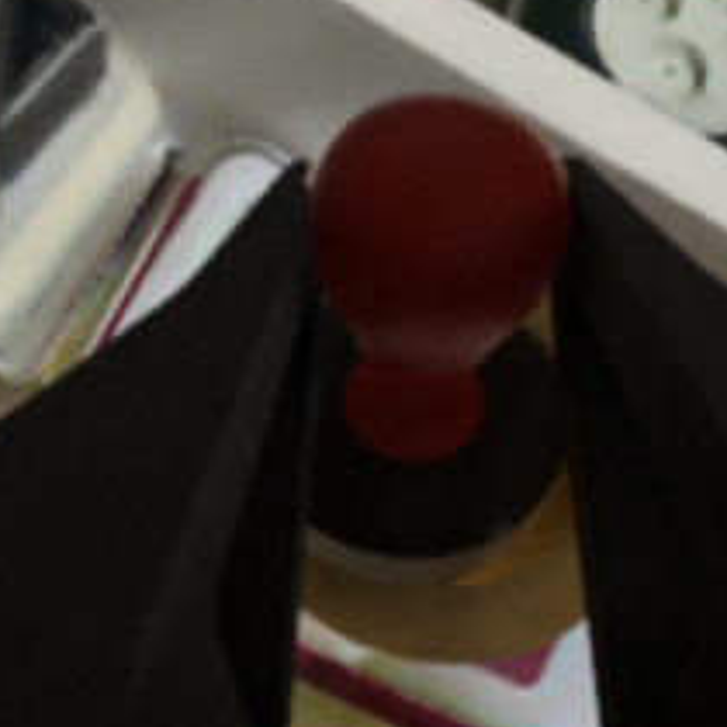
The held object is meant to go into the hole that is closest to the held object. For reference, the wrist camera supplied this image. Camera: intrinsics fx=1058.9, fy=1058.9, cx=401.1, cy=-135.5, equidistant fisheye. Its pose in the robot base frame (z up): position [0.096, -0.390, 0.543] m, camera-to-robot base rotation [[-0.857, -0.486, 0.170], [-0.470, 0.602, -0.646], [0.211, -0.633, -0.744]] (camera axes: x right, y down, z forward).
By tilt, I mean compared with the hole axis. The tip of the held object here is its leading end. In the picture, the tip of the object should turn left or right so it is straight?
left

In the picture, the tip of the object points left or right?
right
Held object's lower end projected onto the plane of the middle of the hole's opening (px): (394, 455)

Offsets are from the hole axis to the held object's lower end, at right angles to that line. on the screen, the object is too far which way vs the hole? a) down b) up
a

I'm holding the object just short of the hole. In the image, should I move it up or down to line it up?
up
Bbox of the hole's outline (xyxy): [310, 304, 598, 585]

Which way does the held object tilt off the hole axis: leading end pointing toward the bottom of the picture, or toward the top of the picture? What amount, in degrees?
Down, 14.4°

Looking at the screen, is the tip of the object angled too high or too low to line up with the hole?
Too low

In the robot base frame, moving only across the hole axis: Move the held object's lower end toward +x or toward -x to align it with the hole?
-x
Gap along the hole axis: 8.9 mm
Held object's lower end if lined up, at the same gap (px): (474, 432)
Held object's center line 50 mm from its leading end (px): (430, 269)

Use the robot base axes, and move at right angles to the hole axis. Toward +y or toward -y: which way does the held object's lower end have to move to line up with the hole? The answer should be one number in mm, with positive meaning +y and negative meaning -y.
-7.1

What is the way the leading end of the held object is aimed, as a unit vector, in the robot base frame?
[-0.26, 0.14, -0.96]
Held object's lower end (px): (407, 447)
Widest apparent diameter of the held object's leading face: 300 px
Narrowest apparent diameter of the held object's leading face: 261 px
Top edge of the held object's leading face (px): (405, 323)
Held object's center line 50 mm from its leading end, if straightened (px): (510, 376)
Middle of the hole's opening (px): (458, 442)

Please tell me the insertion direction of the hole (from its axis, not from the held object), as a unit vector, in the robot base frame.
[0.00, 0.00, -1.00]
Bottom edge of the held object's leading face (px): (409, 585)
